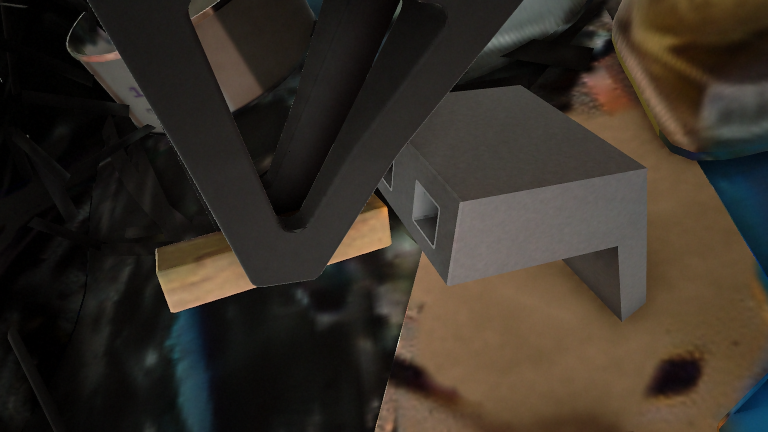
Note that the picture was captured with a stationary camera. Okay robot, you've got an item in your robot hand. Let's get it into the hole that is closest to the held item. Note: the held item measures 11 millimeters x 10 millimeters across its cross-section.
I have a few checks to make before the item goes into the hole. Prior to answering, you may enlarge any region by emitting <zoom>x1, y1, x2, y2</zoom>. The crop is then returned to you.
<zoom>340, 140, 480, 280</zoom>
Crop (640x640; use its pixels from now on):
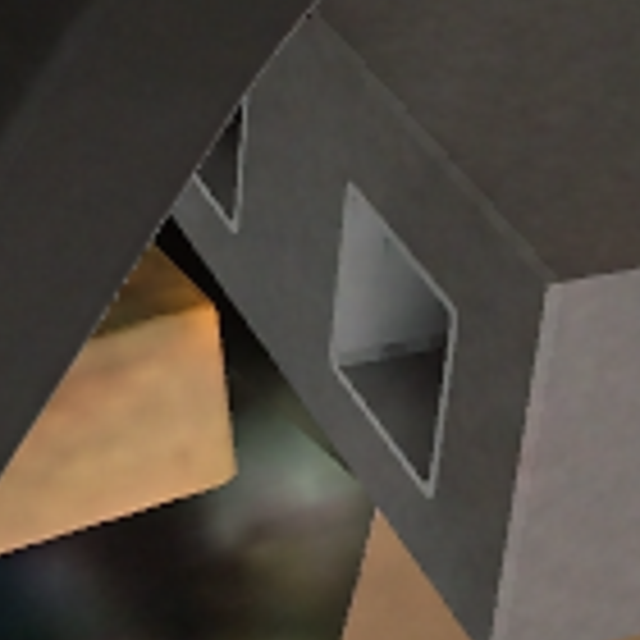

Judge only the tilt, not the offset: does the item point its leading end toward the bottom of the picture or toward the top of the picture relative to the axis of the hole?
Up

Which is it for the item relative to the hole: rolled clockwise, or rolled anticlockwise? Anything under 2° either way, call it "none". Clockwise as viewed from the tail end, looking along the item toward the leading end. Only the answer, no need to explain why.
Anticlockwise

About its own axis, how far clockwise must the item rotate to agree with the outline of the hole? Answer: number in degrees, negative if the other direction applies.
10

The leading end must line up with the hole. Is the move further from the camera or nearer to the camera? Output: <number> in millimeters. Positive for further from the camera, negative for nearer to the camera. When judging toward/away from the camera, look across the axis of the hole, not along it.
0.9

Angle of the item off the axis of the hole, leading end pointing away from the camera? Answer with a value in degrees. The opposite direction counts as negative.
-3

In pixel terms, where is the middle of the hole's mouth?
x=389, y=339

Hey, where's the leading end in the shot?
x=188, y=350

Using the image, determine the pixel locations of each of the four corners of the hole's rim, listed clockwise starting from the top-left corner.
x=351, y=192, x=452, y=314, x=428, y=489, x=334, y=361

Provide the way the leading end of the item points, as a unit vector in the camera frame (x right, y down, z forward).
[0.92, -0.27, 0.28]

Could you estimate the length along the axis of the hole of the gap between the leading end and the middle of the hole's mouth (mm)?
11.2 mm

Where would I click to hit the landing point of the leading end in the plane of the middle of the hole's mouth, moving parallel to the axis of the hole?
x=391, y=313

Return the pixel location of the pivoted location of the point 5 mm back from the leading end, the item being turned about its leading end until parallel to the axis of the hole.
x=94, y=367
